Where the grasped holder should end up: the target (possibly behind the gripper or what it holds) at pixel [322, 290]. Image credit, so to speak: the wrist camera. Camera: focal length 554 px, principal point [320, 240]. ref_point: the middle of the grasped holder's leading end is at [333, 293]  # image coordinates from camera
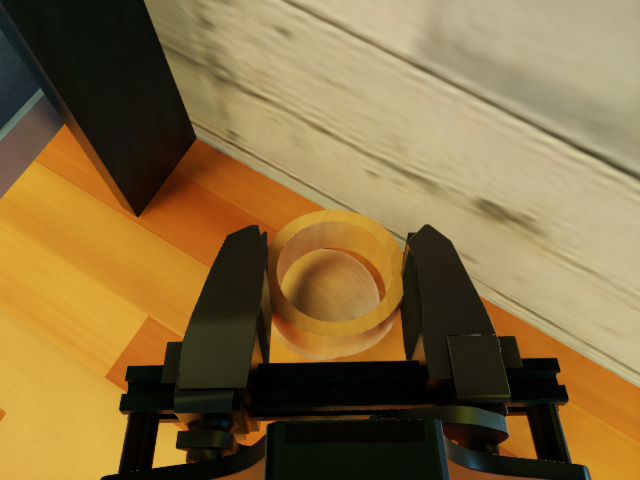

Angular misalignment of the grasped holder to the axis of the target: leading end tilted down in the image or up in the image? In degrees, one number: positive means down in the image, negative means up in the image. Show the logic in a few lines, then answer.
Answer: Leading end at [333, 293]
10 mm back along its center line: [333, 277]
If it were straight, that would be at [334, 285]
The difference has a component of 7.8 px up in the image
At about 3.36 px/mm, that's 7.8 / 3.36 = 2.3 mm
Its tail end leans asin(2.3 / 10) = 13° that way, so its leading end points down in the image
So: 13
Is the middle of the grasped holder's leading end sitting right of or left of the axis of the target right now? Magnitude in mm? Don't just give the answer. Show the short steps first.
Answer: Leading end at [333, 293], target at [322, 290]
Gap along the axis ≈ 16.1 mm
Pushed straight on, it lands at [331, 303]
Its miss has a component of 9.1 px right
Scale that way ≈ 2.99 px/mm
Offset = 9.1 / 2.99 = 3.0 mm
So: Right, 3.0 mm
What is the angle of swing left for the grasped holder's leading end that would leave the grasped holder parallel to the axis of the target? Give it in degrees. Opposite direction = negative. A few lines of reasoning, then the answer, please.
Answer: Leading end at [333, 293]
10 mm back along its center line: [333, 277]
If it were straight, that would be at [334, 285]
The difference has a component of 0.5 px left
At about 3.45 px/mm, that's 0.5 / 3.45 = 0.1 mm
Its tail end leans asin(0.1 / 10) = 1° that way, so its leading end points right
So: 1
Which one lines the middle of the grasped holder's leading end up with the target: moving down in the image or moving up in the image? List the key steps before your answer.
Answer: Leading end at [333, 293], target at [322, 290]
Gap along the axis ≈ 16.1 mm
Pushed straight on, it lands at [331, 303]
Its miss has a component of 13.5 px down in the image
Scale that way ≈ 2.93 px/mm
Offset = 13.5 / 2.93 = 4.6 mm
So: Up
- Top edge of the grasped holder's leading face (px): [332, 236]
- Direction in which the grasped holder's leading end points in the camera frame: [0.00, 0.53, 0.85]
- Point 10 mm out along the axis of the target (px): [322, 283]
